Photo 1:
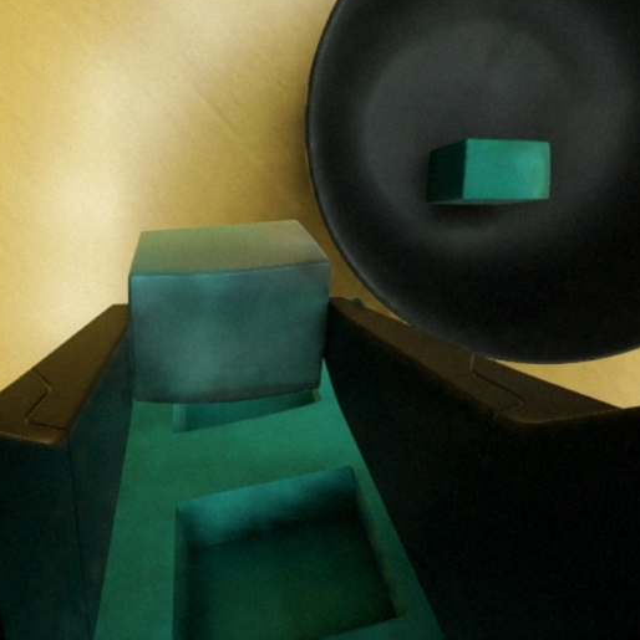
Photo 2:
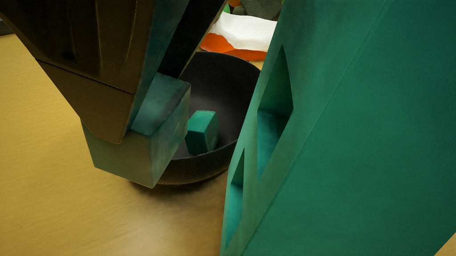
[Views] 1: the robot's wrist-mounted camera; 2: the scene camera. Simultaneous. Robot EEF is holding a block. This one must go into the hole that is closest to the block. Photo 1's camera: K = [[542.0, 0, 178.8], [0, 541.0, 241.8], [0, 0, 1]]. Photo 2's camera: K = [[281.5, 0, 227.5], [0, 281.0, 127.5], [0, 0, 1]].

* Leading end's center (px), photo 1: (222, 363)
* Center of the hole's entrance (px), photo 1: (273, 550)
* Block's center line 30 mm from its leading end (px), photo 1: (220, 243)
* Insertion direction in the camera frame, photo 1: [0.23, 0.91, 0.35]
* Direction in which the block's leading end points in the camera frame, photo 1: [0.04, 0.95, 0.31]
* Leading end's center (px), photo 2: (175, 134)
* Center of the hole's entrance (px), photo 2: (270, 110)
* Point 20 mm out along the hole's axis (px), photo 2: (220, 99)
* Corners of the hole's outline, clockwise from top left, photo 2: (283, 38), (294, 108), (256, 186), (257, 110)
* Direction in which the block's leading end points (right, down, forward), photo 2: [0.95, 0.30, -0.10]
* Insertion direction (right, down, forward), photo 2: [0.98, 0.20, 0.08]
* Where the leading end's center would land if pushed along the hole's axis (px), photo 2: (255, 151)
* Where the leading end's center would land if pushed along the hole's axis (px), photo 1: (250, 477)

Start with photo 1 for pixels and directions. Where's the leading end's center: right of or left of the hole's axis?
Left

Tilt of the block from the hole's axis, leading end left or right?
Left

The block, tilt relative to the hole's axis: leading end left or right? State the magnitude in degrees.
Left, 12°

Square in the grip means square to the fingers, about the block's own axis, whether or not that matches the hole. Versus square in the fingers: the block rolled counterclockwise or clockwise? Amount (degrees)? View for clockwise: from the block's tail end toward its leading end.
Clockwise, 1°

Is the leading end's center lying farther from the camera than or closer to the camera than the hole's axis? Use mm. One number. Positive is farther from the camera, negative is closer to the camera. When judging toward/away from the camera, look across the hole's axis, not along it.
+22
